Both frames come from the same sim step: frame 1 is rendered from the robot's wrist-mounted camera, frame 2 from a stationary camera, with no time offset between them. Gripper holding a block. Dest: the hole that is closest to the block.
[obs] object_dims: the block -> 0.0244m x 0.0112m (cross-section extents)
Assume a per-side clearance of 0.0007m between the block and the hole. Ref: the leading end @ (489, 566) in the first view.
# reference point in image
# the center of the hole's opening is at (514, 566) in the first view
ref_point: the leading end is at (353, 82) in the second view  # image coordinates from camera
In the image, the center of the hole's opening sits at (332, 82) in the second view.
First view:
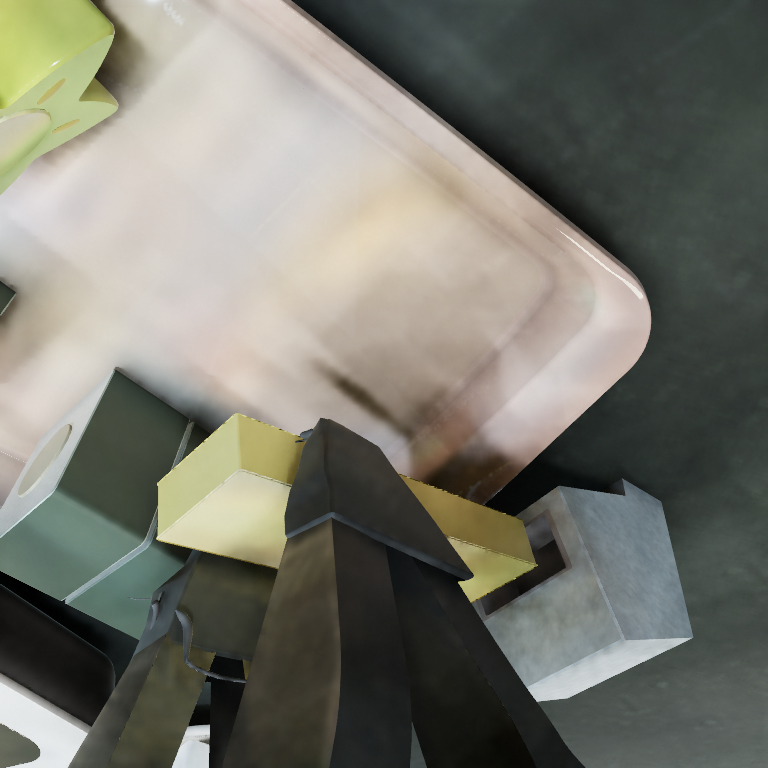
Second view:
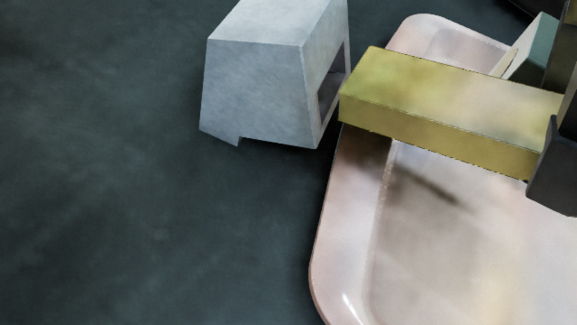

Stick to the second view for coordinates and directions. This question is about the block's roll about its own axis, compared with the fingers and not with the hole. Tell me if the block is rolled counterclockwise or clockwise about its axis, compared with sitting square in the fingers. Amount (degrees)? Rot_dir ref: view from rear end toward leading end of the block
0.9° counterclockwise
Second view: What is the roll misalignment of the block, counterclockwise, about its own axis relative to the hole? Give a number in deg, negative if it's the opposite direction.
0.0
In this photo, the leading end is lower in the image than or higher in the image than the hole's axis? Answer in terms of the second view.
Higher
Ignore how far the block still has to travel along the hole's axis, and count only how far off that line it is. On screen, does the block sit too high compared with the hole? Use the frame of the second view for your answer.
Yes
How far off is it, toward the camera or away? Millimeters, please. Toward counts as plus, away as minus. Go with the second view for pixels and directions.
-2.1 mm
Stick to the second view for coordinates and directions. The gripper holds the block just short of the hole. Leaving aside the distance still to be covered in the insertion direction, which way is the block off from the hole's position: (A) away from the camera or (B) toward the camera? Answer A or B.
A
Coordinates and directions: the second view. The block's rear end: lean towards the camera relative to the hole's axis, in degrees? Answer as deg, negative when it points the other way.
1.4
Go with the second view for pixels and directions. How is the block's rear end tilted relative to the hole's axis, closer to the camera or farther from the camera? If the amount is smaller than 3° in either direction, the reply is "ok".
ok
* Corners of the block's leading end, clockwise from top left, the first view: (445, 567), (524, 519), (539, 566), (456, 612)
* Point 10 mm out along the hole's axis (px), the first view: (484, 565)
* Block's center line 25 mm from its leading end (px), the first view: (412, 543)
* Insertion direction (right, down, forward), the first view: [0.77, 0.18, 0.61]
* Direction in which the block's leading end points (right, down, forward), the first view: [0.72, 0.33, 0.61]
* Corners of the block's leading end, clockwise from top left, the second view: (370, 44), (366, 73), (336, 121), (338, 91)
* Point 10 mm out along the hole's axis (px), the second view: (365, 85)
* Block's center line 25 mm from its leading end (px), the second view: (436, 105)
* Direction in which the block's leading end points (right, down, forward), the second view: [-0.88, -0.33, 0.33]
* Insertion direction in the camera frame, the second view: [-0.92, -0.17, 0.35]
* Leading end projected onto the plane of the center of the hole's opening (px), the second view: (335, 80)
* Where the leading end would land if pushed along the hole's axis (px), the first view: (507, 567)
